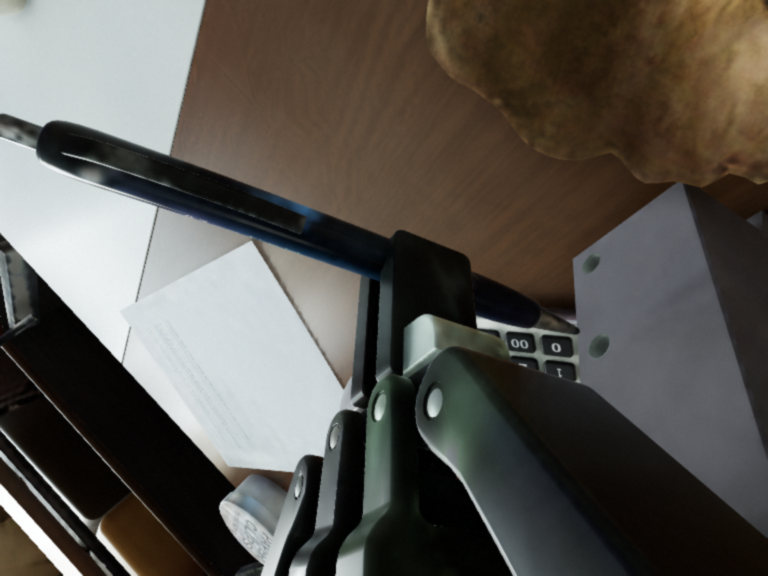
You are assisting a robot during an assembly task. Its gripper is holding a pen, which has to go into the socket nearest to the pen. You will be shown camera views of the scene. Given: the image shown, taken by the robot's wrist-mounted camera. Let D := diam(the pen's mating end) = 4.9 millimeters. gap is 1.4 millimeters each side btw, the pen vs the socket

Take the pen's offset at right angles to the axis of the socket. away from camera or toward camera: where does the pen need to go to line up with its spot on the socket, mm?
away from camera, 1.7 mm
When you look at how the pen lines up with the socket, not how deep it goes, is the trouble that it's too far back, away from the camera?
No
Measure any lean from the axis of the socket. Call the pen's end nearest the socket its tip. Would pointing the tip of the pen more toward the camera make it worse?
No
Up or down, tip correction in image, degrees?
Down 7°
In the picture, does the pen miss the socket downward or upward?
It misses upward in the picture.
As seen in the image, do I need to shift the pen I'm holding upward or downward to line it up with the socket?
downward
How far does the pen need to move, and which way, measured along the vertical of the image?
0.8 mm toward the bottom
